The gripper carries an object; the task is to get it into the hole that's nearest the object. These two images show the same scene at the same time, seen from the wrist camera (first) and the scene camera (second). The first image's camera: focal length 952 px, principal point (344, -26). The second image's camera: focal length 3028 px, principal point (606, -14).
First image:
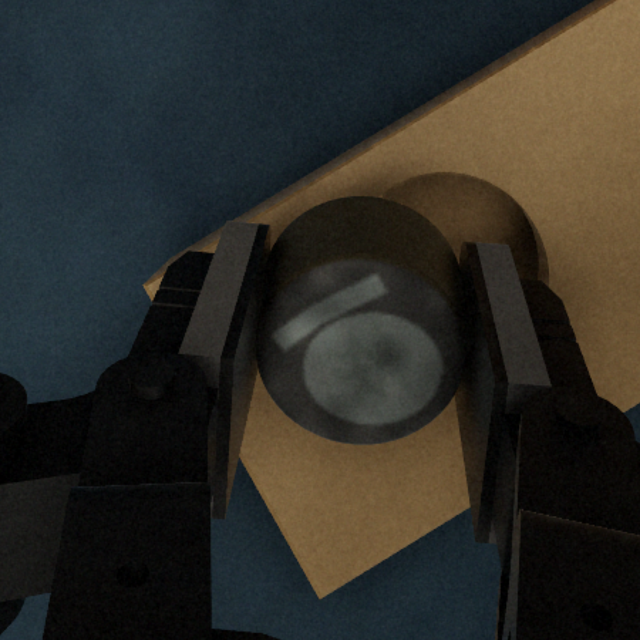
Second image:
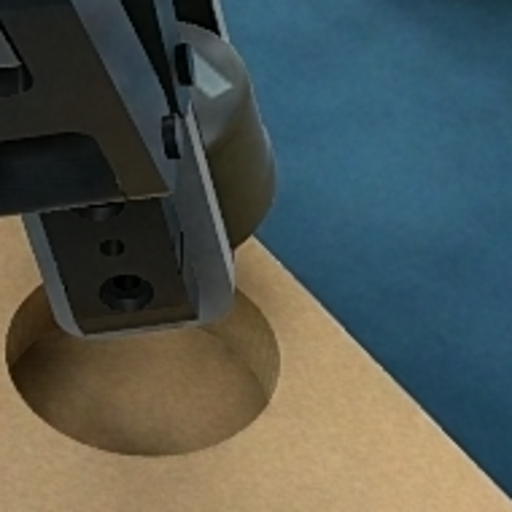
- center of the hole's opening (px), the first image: (445, 276)
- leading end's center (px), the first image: (362, 287)
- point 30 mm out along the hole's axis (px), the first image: (460, 325)
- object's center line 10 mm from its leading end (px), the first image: (361, 323)
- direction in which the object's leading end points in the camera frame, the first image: [0.04, -0.21, 0.98]
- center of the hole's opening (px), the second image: (144, 353)
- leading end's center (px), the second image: (159, 194)
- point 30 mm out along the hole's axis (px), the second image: (168, 182)
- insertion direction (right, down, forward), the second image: [-0.19, 0.76, 0.62]
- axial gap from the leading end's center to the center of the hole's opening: 14.5 mm
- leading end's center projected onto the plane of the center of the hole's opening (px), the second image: (147, 275)
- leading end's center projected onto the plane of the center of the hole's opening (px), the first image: (363, 267)
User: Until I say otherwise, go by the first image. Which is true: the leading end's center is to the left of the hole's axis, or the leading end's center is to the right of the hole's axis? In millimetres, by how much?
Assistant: 13.9 mm left
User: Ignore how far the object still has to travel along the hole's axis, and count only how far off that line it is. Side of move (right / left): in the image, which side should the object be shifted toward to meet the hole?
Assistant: Right
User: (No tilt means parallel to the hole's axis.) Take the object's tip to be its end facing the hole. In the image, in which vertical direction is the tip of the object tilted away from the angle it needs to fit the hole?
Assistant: Up
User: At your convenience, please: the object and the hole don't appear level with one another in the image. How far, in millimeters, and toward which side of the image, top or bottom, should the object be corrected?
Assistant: Toward the bottom, 1.4 mm
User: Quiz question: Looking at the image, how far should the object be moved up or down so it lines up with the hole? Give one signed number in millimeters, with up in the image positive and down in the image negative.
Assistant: -1.4 mm
